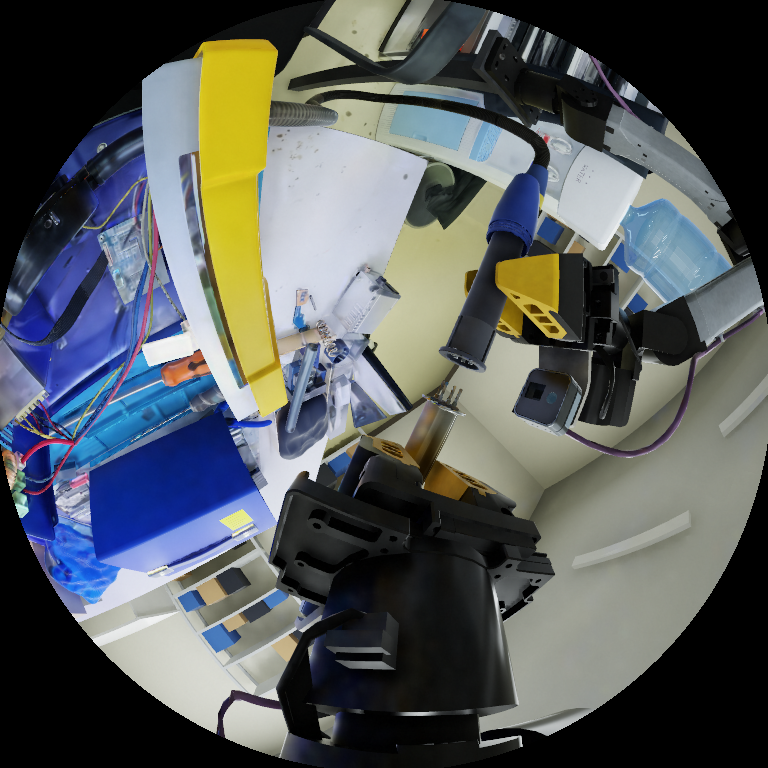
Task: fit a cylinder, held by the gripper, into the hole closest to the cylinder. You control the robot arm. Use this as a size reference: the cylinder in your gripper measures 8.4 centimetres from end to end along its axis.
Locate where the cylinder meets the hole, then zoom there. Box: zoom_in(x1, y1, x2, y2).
zoom_in(390, 320, 520, 450)
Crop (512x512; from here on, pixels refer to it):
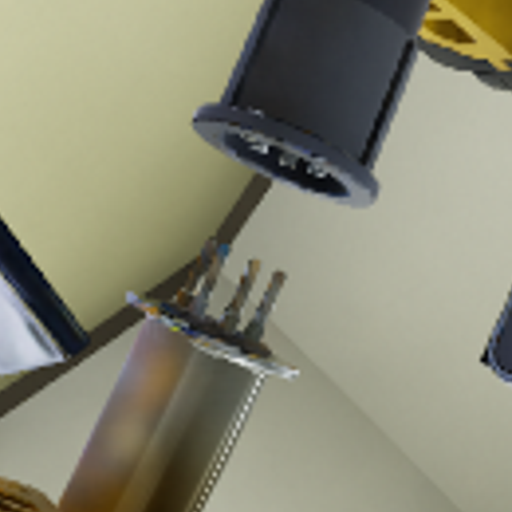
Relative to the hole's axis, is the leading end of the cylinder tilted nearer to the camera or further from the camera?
nearer
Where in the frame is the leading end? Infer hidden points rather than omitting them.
(249, 255)
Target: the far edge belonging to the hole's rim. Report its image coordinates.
(277, 176)
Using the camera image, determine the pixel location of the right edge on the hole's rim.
(347, 194)
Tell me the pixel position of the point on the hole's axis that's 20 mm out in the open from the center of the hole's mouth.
(226, 287)
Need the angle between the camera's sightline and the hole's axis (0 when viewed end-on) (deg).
79 degrees
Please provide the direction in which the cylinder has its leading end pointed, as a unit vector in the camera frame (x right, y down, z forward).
[0.41, -0.91, -0.09]
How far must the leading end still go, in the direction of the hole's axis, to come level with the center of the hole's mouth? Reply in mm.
13.8 mm
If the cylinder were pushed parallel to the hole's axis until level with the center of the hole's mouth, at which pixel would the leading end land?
(286, 173)
